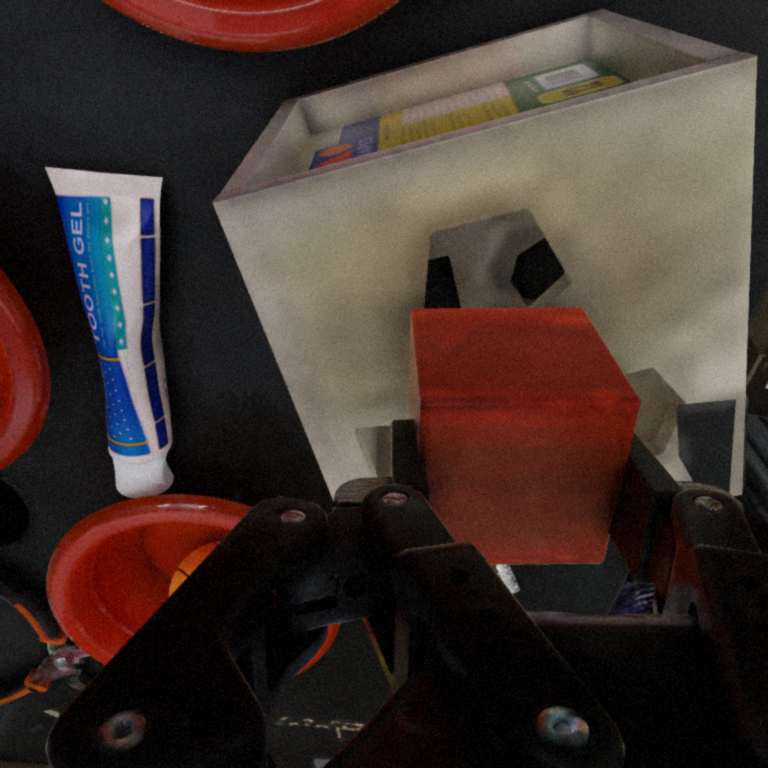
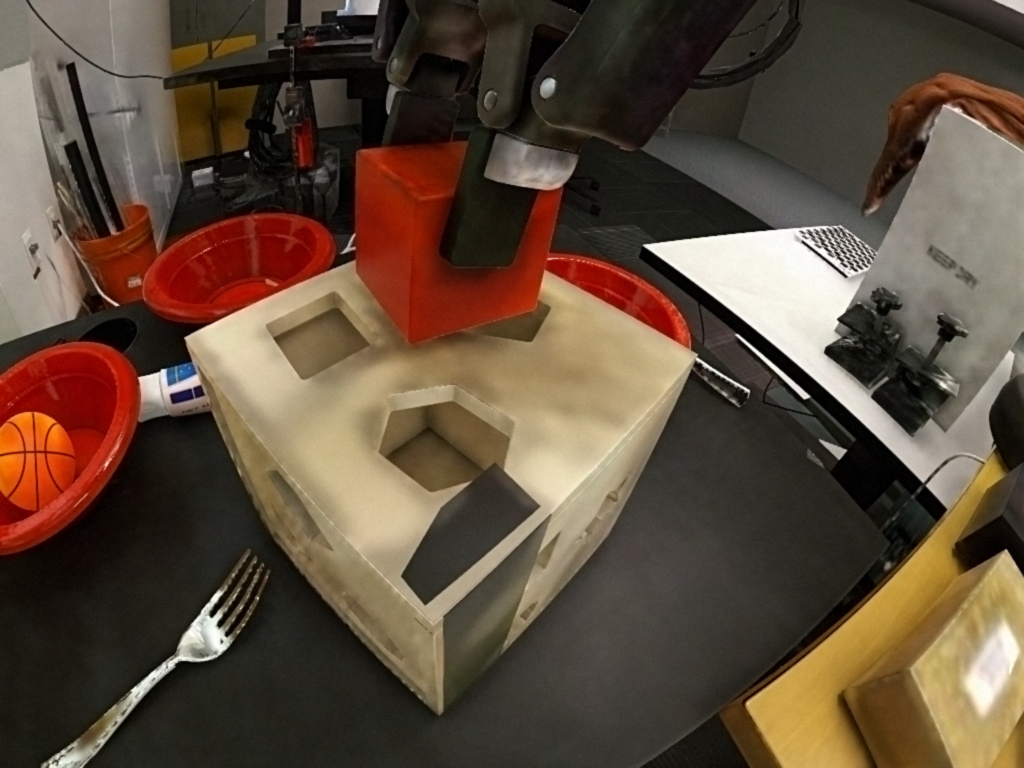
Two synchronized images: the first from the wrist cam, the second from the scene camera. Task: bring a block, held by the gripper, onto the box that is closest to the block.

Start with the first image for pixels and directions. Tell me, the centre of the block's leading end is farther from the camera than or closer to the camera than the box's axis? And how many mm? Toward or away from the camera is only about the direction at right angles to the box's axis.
closer, 6.8 mm
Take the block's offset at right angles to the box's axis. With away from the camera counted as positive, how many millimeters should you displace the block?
6.8 mm
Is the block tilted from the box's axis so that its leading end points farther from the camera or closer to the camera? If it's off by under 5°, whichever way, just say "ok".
ok
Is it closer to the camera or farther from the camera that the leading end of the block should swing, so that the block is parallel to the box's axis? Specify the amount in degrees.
closer, 1.5°
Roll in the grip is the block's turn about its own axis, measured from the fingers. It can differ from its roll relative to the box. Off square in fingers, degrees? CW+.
-1.5°
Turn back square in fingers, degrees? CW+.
+1.5°
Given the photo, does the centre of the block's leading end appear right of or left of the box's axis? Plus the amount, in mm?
left, 7.4 mm
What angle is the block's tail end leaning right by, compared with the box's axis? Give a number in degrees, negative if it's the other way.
1.4
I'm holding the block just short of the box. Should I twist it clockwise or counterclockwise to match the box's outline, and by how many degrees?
Counterclockwise, 14.7 degrees.
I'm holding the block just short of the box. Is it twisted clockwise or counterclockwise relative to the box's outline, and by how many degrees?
Clockwise, 14.7 degrees.
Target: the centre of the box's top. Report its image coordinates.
(513, 369)
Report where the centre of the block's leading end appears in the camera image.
(490, 383)
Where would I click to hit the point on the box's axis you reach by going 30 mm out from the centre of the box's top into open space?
(530, 428)
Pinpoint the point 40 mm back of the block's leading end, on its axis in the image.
(515, 473)
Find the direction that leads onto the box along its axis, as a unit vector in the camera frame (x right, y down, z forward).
[0.00, -0.55, 0.84]
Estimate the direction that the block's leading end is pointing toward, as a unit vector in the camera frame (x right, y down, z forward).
[-0.01, -0.52, 0.85]
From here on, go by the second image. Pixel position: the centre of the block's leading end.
(442, 290)
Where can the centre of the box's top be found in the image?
(443, 341)
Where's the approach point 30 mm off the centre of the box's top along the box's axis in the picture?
(447, 266)
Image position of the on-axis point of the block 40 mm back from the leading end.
(454, 181)
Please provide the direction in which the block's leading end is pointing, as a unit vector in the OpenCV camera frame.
[-0.16, 0.73, 0.67]
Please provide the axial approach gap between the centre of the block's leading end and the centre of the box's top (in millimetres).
14.5 mm
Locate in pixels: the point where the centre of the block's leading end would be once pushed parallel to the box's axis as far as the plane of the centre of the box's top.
(441, 324)
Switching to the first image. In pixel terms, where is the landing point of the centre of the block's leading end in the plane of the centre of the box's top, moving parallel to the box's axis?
(484, 357)
